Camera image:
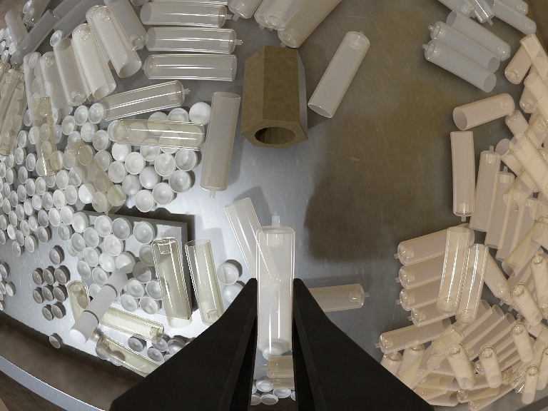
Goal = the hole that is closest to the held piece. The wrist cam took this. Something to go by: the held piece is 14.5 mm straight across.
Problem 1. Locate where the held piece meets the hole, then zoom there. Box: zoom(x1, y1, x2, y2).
zoom(110, 30, 440, 360)
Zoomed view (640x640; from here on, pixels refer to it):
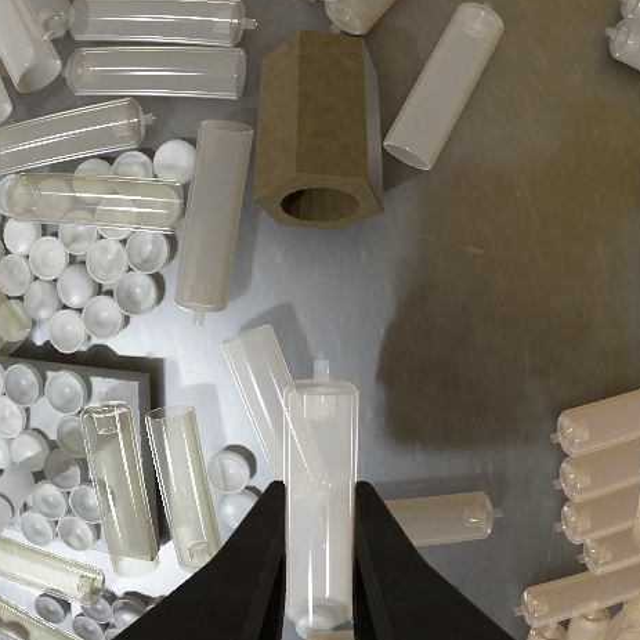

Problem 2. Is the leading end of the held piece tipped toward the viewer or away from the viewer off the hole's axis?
toward

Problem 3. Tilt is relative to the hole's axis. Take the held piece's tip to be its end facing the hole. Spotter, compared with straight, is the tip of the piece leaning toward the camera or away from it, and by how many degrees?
Toward the camera, 14°

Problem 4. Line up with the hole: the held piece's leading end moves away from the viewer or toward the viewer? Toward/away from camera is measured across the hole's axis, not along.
away

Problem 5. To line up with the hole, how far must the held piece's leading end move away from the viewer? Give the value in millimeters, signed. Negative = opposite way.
+3
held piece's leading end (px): (321, 360)
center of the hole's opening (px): (319, 205)
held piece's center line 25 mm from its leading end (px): (320, 486)
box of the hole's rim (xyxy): [280, 187, 359, 221]
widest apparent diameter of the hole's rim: 78 px
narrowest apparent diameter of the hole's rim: 34 px
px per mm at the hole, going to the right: 4.7
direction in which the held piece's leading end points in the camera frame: [0.01, -1.00, -0.04]
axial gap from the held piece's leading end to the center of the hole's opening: 34 mm
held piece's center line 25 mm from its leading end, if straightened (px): (320, 492)
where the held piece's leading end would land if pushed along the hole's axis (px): (322, 199)
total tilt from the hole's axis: 14°
